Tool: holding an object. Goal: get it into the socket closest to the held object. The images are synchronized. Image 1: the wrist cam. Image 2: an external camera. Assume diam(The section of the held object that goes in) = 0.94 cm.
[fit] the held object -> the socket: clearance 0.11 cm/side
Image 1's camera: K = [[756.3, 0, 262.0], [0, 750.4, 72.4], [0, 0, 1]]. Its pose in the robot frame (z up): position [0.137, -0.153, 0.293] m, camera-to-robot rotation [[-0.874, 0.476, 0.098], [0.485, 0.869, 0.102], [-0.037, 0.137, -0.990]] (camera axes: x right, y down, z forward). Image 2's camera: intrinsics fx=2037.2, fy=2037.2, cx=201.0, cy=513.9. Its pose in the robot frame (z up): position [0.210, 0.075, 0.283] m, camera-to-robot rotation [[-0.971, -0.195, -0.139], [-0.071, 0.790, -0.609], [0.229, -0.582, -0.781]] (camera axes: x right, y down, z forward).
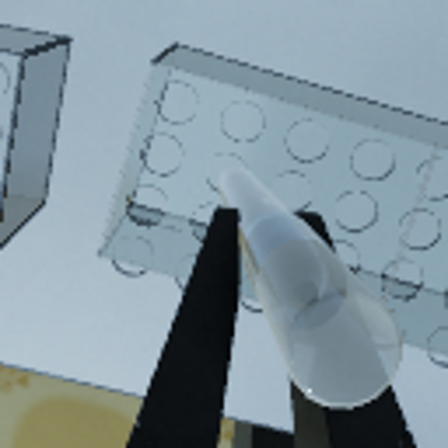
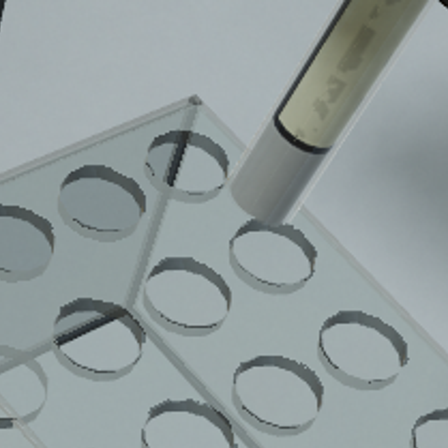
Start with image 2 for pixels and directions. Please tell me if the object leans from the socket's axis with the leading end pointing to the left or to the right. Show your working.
Leading end at (259, 199)
20 mm back along its center line: (335, 80)
If it were straight, that would be at (302, 79)
The difference has a component of 31.9 px to the right
At about 8.46 px/mm, that's 31.9 / 8.46 = 3.8 mm
Its tail end leans asin(3.8 / 20) = 11° that way, so its leading end points to the left
=> Left
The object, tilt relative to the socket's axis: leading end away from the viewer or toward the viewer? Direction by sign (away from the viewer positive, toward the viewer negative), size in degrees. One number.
-7
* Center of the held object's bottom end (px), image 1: (236, 184)
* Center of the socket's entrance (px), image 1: (226, 174)
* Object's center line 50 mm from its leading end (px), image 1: (254, 212)
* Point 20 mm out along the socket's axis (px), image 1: (219, 195)
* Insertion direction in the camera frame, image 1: [0.04, -0.14, 0.99]
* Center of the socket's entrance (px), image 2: (188, 292)
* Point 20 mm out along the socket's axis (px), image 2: (224, 185)
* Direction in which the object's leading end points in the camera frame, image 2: [-0.43, 0.60, 0.67]
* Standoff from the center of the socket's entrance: 18.9 mm
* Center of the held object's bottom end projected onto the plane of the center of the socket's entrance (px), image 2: (224, 299)
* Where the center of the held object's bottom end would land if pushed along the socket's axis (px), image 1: (241, 165)
